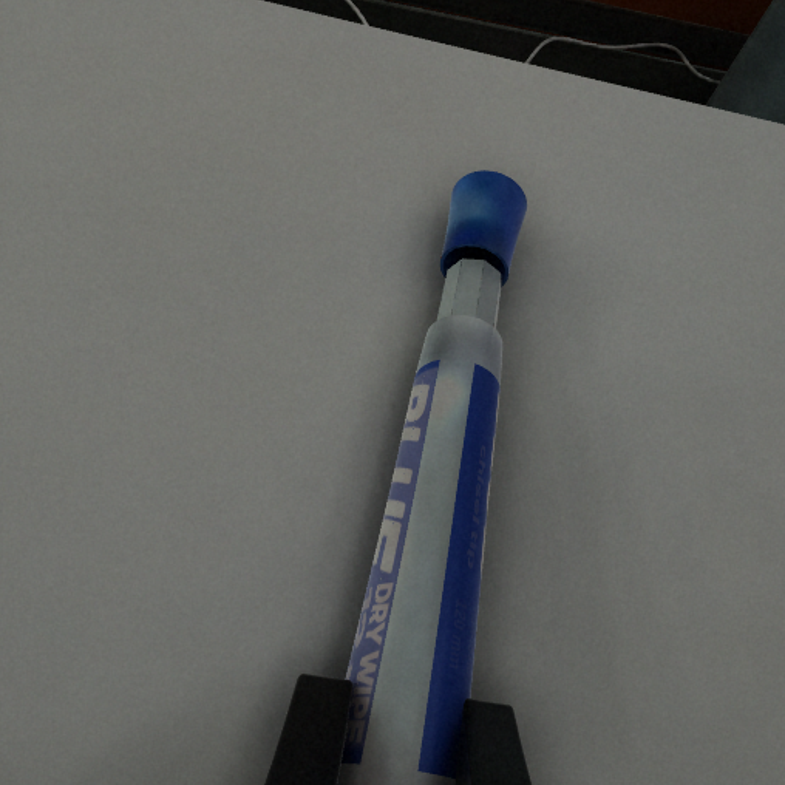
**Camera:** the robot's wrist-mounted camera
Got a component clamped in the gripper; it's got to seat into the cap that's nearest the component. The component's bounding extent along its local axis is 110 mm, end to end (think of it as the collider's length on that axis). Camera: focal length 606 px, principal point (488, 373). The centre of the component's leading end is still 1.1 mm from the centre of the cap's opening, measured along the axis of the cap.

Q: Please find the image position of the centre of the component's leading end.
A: (474, 279)
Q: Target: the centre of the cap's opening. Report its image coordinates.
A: (474, 269)
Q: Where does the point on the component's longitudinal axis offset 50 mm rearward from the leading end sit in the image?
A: (442, 473)
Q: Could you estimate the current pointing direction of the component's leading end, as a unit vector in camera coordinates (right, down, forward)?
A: [0.10, -0.78, 0.62]
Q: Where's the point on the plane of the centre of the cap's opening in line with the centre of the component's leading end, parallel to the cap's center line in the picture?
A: (475, 276)
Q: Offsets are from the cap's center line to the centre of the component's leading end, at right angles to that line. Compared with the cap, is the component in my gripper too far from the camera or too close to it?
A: It's too far from the camera.
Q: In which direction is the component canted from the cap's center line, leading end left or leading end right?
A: left
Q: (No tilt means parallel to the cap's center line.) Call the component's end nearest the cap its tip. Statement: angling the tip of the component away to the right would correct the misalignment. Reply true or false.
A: true
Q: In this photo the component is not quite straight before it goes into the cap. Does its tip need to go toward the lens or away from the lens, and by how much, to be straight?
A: Toward the lens, 4°
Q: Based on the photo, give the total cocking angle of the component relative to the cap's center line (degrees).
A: 5°
